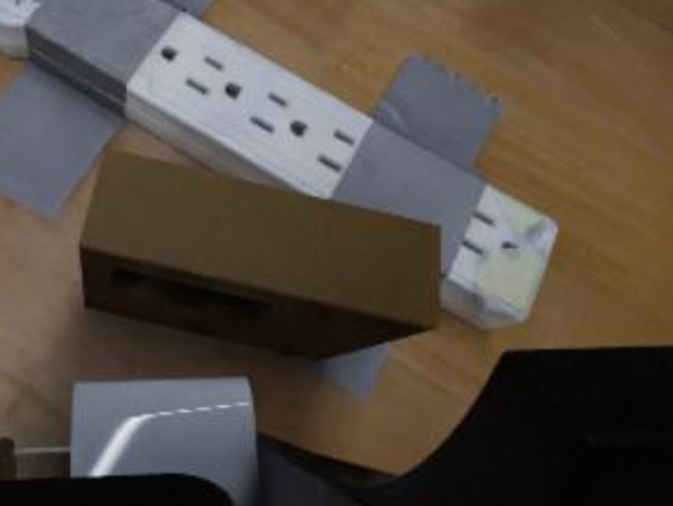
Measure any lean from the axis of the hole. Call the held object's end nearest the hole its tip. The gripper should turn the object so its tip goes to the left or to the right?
So the tip goes to the right.
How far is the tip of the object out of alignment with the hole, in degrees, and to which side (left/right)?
14 degrees, left
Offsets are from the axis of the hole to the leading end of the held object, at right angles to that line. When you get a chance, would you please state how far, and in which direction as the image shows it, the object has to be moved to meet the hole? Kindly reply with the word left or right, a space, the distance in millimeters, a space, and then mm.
right 2.4 mm
